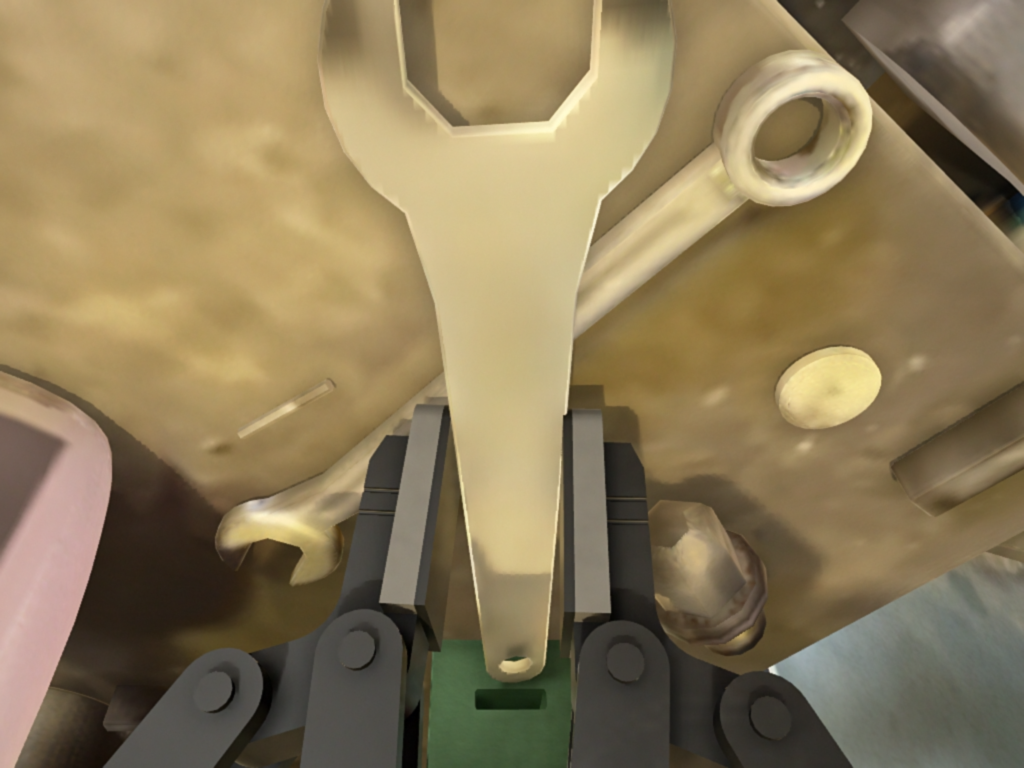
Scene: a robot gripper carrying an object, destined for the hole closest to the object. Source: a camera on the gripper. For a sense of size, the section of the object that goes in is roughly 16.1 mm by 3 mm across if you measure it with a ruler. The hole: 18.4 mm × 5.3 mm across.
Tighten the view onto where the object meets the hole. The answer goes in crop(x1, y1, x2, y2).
crop(400, 548, 620, 768)
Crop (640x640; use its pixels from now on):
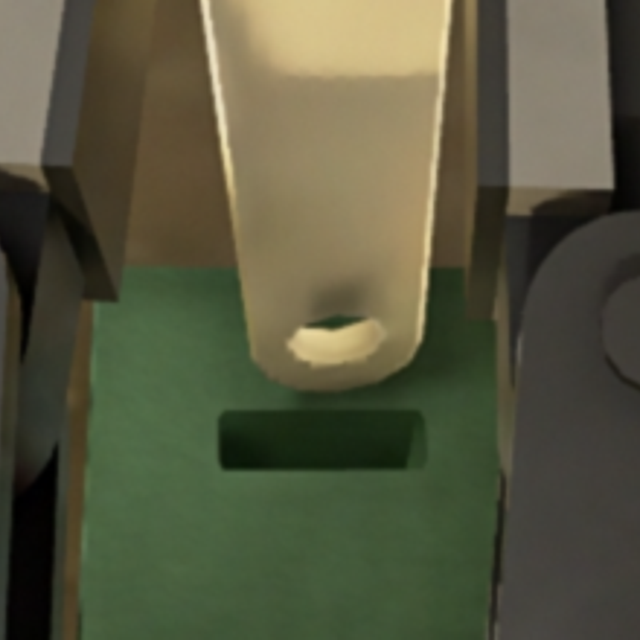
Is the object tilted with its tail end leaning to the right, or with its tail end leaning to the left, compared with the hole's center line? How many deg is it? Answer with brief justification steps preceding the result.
Leading end at (336, 377)
50 mm back along its center line: (328, 55)
If it were straight, that would be at (381, 61)
The difference has a component of 53.4 px to the left
At about 13.69 px/mm, that's 53.4 / 13.69 = 3.9 mm
Its tail end leans asin(3.9 / 50) = 4° that way, so its leading end points to the right
Final answer: 4° left
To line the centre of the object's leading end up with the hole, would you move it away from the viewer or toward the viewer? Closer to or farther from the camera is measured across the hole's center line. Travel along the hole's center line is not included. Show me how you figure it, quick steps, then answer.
Leading end at (336, 377), hole at (322, 439)
Gap along the axis ≈ 1.3 mm
Pushed straight in, it lands at (335, 384)
Its miss has a component of 57.0 px away from the viewer
Scale that way ≈ 11.1 px/mm
Offset = 57.0 / 11.1 = 5.1 mm
Final answer: toward
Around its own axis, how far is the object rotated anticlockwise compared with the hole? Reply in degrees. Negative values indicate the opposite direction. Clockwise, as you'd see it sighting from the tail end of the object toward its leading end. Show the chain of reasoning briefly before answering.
Across its leading end, its midline runs from (289, 382) to (383, 372)
Matched to the hole, that would run from (289, 379) to (383, 375)
So it's rolled about 4° anticlockwise
Final answer: 4
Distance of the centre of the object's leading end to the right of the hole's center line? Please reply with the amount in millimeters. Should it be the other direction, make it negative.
0.5
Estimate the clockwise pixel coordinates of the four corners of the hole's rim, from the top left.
(217, 410), (424, 409), (428, 469), (217, 470)
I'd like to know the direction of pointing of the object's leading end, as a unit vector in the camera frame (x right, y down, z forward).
[0.02, 0.75, 0.67]
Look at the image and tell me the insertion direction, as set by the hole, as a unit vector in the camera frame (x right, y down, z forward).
[-0.06, 0.74, 0.67]
